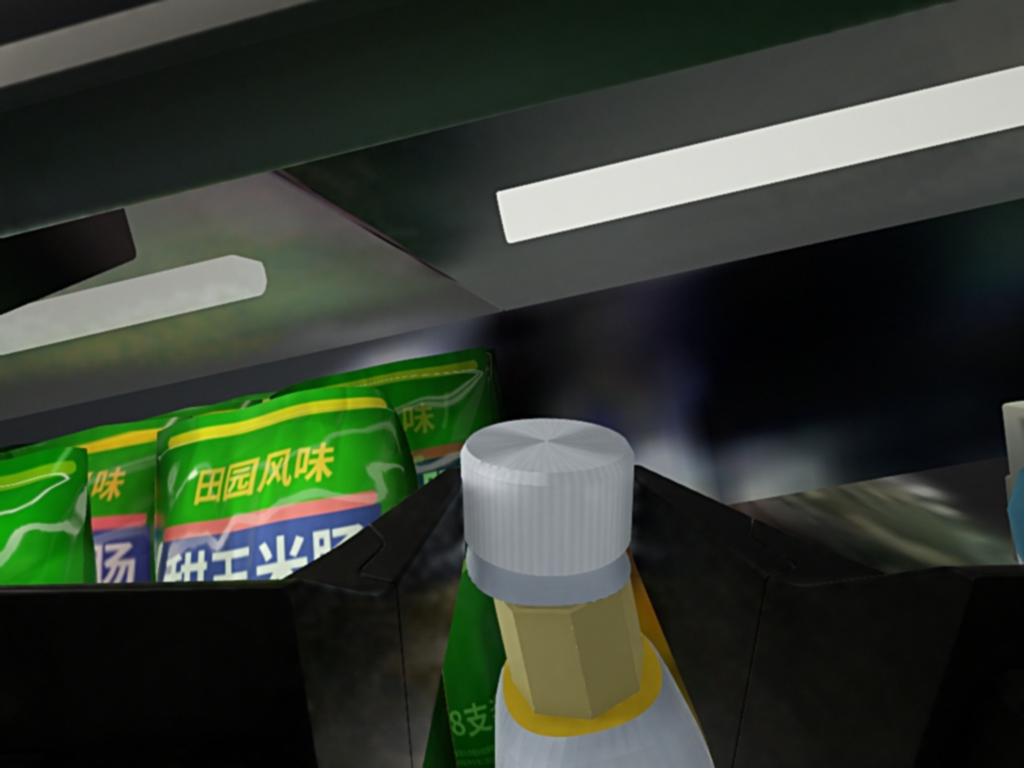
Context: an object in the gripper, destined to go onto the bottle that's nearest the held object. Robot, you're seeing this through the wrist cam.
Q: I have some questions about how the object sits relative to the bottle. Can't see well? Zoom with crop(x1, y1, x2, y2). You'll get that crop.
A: crop(400, 350, 660, 610)
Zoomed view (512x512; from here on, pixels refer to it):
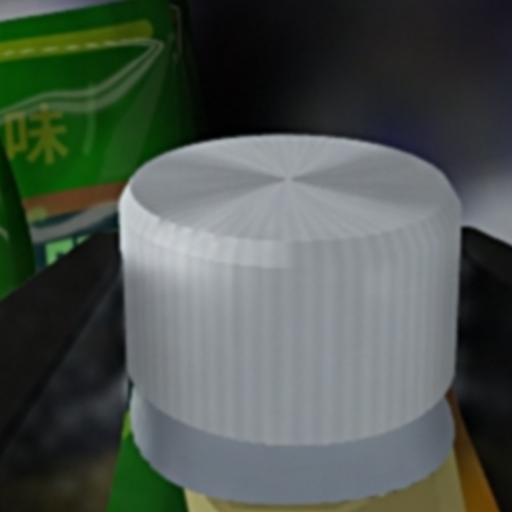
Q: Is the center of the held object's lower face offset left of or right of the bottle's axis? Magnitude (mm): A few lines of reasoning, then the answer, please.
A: Leading end at (287, 398), bottle at (314, 439)
Gap along the axis ≈ 5.6 mm
Pushed straight on, it lands at (297, 444)
Its miss has a component of 16.9 px left
Scale that way ≈ 8.67 px/mm
Offset = 16.9 / 8.67 = 1.9 mm
So: left, 1.9 mm
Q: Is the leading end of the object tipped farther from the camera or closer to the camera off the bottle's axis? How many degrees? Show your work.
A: If it were straight, the object would be seen about 64° from end-on
It's seen about 58° from end-on
Its top leans 64 - 58 = 6° closer to the camera, so its leading end points farther from the camera
So: farther, 6 degrees
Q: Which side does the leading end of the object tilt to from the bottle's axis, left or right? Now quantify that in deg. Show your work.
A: Leading end at (287, 398)
20 mm back along its center line: (288, 234)
If it were straight, that would be at (252, 231)
The difference has a component of 34.1 px right
At about 8.97 px/mm, that's 34.1 / 8.97 = 3.8 mm
Its top leans asin(3.8 / 20) = 11° that way, so its leading end points left
So: left, 11 degrees
